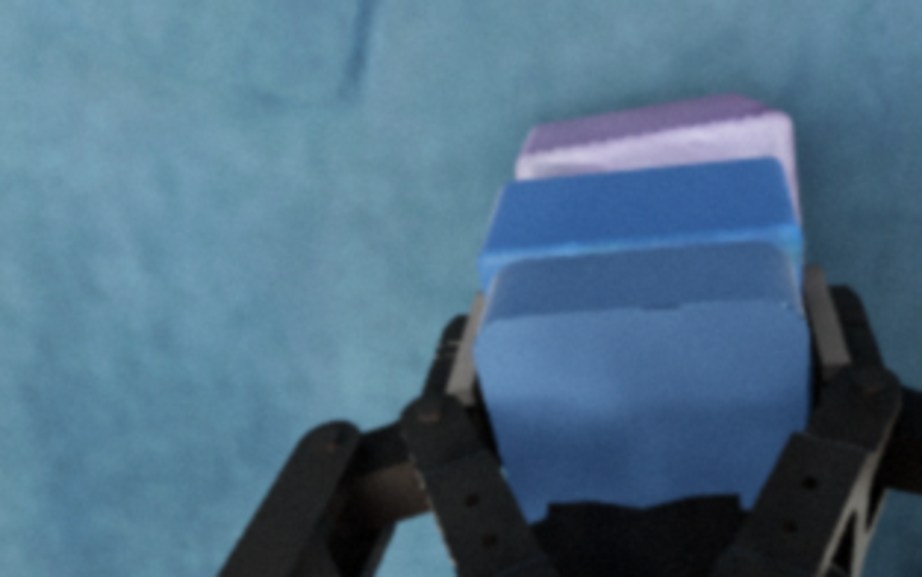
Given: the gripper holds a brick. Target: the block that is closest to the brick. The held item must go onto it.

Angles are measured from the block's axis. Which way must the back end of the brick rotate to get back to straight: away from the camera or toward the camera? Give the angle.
Toward the camera, 14°

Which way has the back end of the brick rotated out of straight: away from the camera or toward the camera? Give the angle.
Away from the camera, 14°

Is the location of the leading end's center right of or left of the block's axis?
left

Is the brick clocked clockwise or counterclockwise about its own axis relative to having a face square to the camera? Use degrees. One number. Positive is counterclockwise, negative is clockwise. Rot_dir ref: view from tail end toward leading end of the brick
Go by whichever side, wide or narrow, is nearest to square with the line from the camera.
+6

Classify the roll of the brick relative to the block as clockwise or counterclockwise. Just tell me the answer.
clockwise

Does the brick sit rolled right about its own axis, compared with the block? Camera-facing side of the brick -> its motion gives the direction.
yes

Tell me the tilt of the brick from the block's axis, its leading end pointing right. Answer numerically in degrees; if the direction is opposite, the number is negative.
+9

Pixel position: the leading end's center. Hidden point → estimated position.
[651, 288]

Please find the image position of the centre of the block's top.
[671, 270]

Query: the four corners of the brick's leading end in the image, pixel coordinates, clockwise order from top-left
[496, 181], [784, 153], [784, 381], [544, 396]

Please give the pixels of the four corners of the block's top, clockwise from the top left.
[516, 161], [791, 115], [811, 370], [565, 409]

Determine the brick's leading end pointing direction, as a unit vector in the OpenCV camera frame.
[0.05, -0.59, 0.80]

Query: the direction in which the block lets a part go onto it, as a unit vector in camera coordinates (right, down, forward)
[-0.03, -0.35, 0.94]

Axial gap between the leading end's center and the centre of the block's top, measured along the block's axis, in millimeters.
Can't tell exactly from this far: probably 0 to 23 mm. A closer look would help.

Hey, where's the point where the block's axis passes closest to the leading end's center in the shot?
[678, 288]

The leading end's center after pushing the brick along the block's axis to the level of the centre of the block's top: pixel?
[646, 271]

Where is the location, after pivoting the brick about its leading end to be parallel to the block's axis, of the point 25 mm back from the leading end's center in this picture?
[660, 322]

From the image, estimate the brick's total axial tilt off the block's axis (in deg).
17
